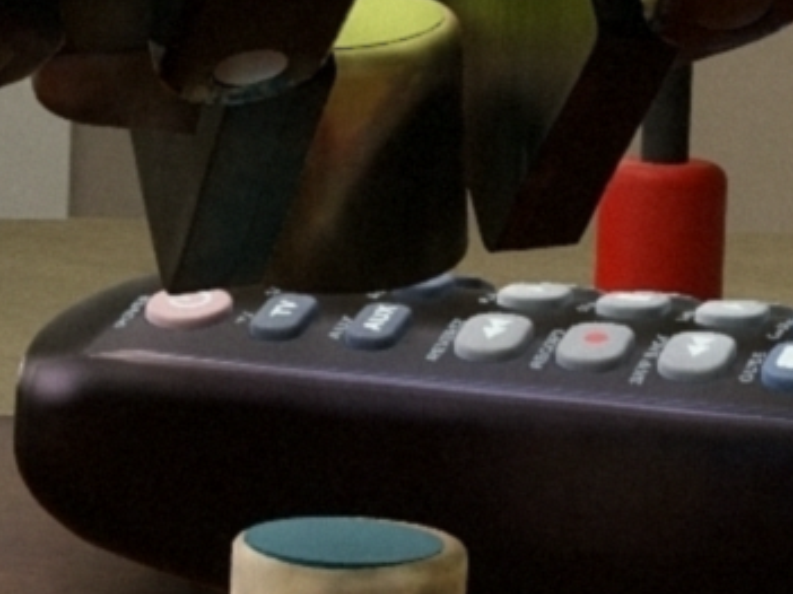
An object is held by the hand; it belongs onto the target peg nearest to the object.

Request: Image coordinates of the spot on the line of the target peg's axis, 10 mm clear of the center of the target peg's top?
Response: (357, 409)

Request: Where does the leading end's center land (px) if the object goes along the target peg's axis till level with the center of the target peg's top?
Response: (336, 529)

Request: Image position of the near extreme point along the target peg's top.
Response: (349, 562)

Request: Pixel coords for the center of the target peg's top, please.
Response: (351, 536)

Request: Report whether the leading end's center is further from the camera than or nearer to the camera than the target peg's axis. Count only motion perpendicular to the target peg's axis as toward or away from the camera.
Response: Further

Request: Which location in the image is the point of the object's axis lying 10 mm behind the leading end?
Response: (344, 135)

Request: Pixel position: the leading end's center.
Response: (349, 258)

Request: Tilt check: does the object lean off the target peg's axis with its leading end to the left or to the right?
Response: Right

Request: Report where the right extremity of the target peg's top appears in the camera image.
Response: (468, 541)

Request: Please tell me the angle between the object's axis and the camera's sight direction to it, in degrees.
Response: 70

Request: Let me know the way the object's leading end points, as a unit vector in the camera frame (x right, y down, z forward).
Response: [0.01, 0.94, 0.33]

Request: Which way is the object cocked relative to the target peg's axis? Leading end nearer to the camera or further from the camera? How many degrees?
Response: 11° further

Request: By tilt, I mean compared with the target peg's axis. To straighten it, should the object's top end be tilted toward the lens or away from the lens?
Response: Away from the lens, 11 degrees.
